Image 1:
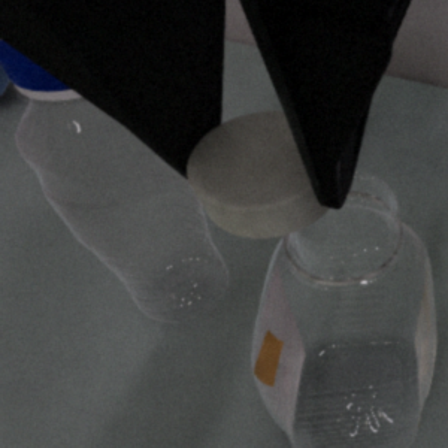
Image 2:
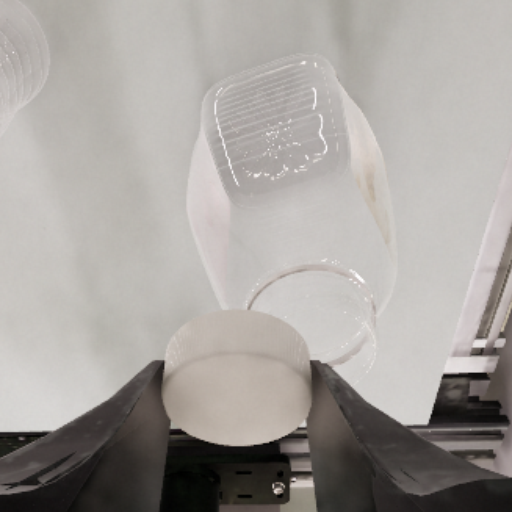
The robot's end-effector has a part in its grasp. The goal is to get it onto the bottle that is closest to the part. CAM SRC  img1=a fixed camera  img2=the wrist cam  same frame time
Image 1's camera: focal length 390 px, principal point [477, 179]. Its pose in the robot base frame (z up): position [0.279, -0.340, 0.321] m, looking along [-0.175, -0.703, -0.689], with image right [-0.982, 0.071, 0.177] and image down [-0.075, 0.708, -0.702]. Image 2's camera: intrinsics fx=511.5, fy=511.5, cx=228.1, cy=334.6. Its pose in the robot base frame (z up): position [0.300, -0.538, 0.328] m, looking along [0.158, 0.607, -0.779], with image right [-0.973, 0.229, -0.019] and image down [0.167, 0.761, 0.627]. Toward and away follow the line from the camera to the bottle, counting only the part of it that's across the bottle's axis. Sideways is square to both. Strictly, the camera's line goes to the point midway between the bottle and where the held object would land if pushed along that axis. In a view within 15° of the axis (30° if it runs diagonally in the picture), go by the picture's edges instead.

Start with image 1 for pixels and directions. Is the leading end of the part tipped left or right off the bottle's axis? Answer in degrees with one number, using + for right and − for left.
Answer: 4
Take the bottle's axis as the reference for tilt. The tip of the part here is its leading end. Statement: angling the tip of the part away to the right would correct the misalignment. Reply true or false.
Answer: false
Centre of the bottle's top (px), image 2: [315, 355]
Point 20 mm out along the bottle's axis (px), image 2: [323, 404]
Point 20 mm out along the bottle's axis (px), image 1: [339, 164]
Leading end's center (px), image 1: [276, 185]
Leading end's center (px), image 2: [237, 362]
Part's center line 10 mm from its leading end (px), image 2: [237, 388]
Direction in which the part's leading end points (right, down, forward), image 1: [-0.15, 0.64, 0.76]
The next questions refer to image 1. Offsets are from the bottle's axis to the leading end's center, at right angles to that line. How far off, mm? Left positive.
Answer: 19.9 mm
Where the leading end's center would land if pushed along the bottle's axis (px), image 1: [277, 190]
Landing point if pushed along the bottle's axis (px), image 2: [237, 356]
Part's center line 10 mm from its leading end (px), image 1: [268, 165]
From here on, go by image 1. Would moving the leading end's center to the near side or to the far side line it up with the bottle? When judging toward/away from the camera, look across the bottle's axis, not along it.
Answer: Near side
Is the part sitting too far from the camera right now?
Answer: Yes
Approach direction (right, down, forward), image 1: [-0.18, 0.70, 0.69]
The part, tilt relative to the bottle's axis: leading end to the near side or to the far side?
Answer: Far side
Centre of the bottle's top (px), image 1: [343, 205]
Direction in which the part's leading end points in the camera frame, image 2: [0.03, -0.70, 0.71]
